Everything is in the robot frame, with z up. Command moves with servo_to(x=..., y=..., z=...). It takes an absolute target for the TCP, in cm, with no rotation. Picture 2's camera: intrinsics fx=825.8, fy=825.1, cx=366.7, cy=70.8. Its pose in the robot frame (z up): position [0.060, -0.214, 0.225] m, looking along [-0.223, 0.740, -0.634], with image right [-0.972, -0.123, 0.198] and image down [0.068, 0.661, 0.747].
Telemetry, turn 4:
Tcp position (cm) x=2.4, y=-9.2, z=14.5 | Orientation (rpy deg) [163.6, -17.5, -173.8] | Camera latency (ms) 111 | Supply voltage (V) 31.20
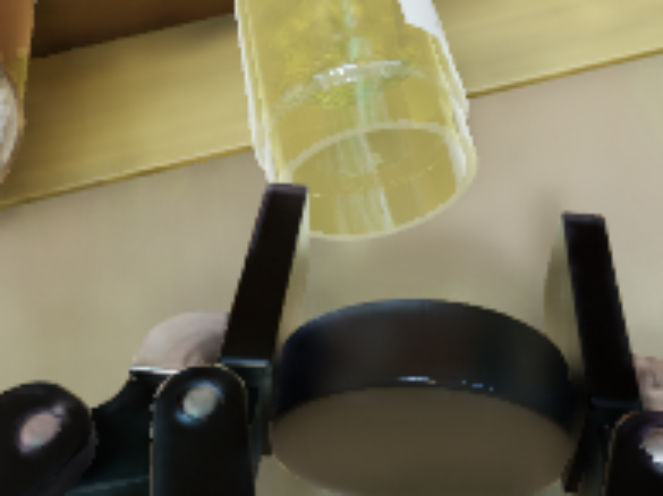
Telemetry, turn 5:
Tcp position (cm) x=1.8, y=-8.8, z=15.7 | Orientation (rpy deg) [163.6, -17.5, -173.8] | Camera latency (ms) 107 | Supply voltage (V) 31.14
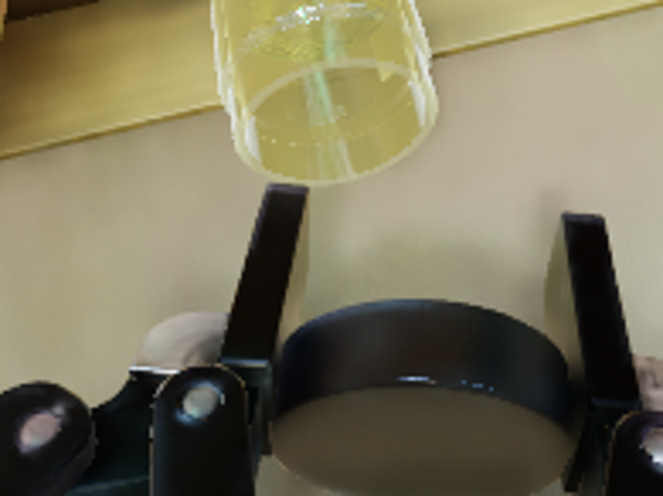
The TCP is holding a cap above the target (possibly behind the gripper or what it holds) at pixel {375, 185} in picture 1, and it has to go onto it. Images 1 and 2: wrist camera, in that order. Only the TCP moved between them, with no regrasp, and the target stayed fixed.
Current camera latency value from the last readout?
107 ms
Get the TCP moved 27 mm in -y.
servo_to(x=1.8, y=-11.5, z=15.7)
